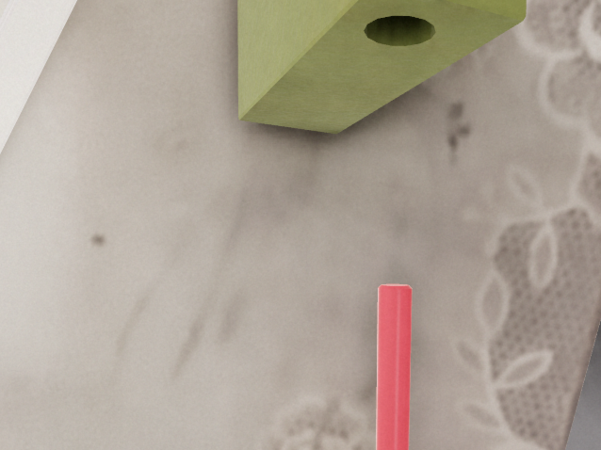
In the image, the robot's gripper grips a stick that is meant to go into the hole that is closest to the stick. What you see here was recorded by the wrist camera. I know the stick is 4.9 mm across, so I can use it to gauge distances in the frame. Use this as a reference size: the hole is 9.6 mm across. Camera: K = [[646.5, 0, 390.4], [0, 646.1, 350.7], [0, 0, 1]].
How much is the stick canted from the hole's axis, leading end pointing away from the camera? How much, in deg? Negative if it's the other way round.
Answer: -6
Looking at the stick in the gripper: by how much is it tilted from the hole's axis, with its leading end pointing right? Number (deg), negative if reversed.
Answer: 0
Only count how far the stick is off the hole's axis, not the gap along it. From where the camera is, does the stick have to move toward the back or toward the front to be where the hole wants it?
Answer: front
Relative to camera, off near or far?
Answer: Far
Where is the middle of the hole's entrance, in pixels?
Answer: [399, 31]
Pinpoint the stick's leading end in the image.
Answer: [395, 285]
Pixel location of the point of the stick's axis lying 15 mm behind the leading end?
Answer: [393, 387]
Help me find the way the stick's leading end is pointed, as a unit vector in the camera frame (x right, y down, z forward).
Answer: [0.01, -0.99, -0.17]
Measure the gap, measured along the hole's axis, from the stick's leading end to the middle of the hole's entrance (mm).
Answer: 34
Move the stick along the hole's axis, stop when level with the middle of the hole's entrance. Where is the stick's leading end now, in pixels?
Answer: [397, 41]
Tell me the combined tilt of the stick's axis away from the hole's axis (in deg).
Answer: 6
